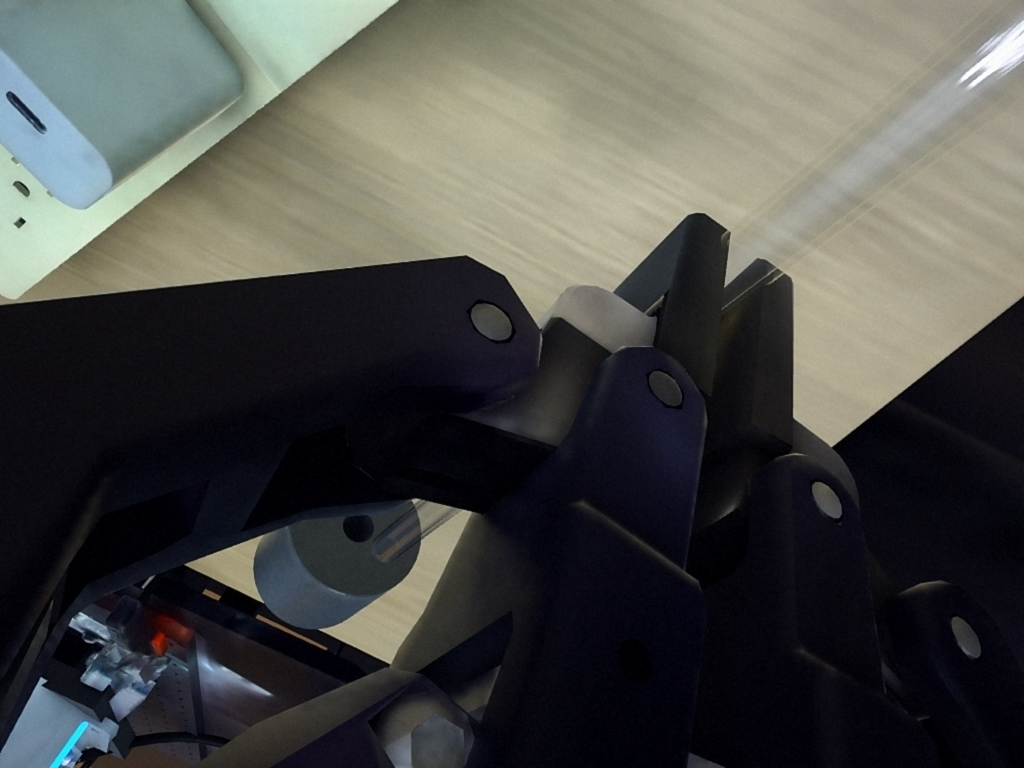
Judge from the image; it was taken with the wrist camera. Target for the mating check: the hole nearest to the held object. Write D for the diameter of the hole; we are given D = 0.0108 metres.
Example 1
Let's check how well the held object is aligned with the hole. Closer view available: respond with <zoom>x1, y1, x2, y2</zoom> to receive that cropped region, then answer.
<zoom>310, 480, 450, 620</zoom>
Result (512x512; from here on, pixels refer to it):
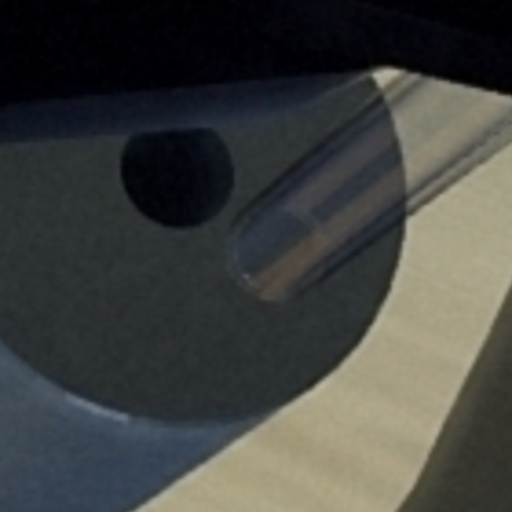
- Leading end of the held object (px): [275, 249]
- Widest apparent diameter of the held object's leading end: 105 px
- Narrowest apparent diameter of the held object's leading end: 101 px
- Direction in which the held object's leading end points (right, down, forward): [-0.44, 0.42, 0.79]
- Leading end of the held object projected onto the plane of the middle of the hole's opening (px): [265, 257]
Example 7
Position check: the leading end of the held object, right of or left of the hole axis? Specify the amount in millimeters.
9.2 mm right
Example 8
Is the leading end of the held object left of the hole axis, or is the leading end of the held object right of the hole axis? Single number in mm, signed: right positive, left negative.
9.2
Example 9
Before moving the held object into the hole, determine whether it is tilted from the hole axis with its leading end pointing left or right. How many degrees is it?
4 degrees right
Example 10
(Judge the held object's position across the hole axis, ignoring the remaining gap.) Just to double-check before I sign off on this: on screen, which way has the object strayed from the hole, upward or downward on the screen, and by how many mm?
Downward, 6.5 mm
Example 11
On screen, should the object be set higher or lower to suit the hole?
higher
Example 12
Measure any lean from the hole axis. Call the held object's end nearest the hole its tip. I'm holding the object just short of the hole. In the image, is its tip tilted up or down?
Up
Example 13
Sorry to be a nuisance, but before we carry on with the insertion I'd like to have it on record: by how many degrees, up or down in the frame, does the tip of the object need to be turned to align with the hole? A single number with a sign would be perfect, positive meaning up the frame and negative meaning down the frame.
-5°
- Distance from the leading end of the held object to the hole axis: 11.3 mm
